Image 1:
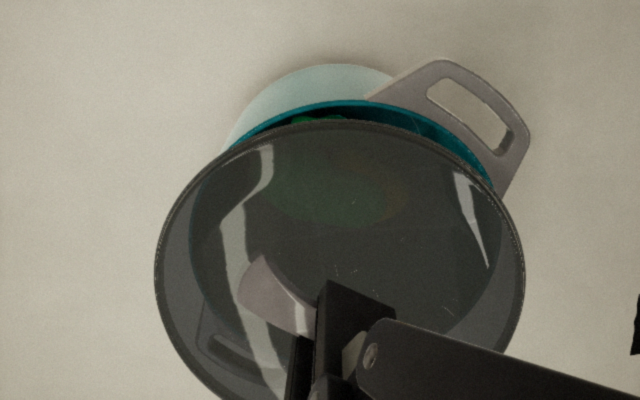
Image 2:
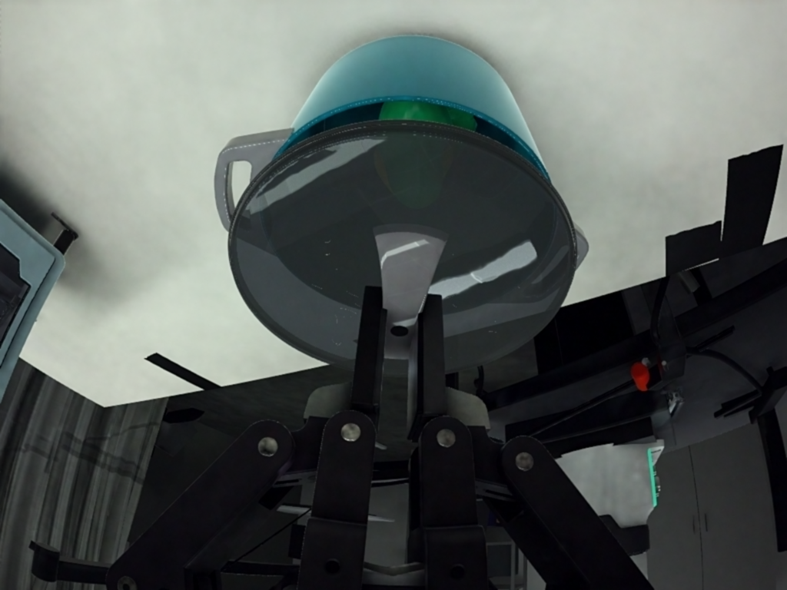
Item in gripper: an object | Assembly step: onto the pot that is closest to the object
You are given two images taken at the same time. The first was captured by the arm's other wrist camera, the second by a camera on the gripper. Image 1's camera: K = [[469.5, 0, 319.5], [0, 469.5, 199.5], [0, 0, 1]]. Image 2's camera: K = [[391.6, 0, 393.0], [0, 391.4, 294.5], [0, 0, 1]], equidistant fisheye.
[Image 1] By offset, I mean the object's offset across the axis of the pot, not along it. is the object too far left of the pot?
yes
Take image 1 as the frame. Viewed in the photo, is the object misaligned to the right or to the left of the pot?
Left
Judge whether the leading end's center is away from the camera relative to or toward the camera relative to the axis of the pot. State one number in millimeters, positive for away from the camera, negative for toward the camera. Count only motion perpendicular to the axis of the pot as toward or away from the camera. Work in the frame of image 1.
-2
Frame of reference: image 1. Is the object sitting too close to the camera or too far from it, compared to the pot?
Too close
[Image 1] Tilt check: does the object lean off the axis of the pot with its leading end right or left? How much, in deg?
Right, 3°
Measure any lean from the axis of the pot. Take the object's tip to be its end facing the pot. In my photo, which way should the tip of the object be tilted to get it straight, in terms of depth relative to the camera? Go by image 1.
Toward the camera
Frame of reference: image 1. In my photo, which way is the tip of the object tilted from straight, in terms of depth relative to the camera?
Away from the camera
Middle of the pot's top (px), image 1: [345, 254]
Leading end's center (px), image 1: [336, 296]
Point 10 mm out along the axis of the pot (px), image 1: [347, 270]
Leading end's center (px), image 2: [401, 281]
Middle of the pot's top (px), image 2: [405, 235]
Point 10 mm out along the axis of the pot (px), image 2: [404, 255]
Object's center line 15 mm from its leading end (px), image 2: [399, 318]
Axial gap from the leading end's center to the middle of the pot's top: 25 mm
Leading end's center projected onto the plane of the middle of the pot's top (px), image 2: [405, 226]
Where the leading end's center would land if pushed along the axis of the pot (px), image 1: [333, 251]
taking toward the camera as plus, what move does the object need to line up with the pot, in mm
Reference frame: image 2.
-5 mm
